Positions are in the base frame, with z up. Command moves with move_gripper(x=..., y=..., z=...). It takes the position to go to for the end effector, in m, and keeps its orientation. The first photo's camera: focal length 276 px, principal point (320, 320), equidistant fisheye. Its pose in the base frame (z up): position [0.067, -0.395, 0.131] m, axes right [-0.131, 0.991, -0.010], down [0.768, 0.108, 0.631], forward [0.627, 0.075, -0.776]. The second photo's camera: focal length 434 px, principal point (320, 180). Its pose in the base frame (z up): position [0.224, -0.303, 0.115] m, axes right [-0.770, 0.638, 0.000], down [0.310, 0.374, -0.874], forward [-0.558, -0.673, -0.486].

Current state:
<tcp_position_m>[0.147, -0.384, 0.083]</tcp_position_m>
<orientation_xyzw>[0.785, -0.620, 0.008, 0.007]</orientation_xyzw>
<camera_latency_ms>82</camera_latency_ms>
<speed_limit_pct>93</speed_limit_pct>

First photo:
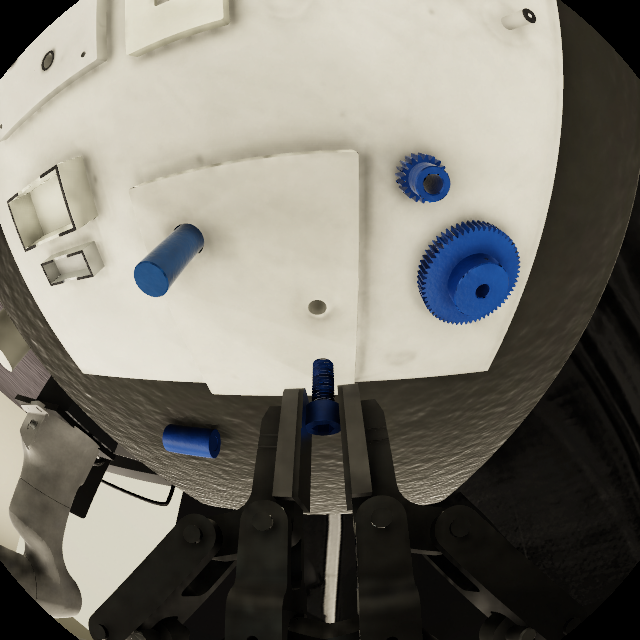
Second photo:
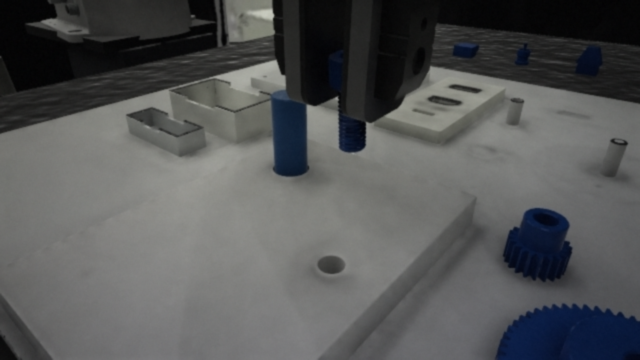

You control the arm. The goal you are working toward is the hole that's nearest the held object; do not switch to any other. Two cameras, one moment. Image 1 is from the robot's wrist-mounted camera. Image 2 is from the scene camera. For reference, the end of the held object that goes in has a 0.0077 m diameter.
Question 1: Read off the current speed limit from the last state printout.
93%
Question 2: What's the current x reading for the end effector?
0.147 m
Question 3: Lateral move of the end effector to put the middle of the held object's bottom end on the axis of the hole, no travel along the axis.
move_gripper(x=0.152, y=-0.386, z=0.083)
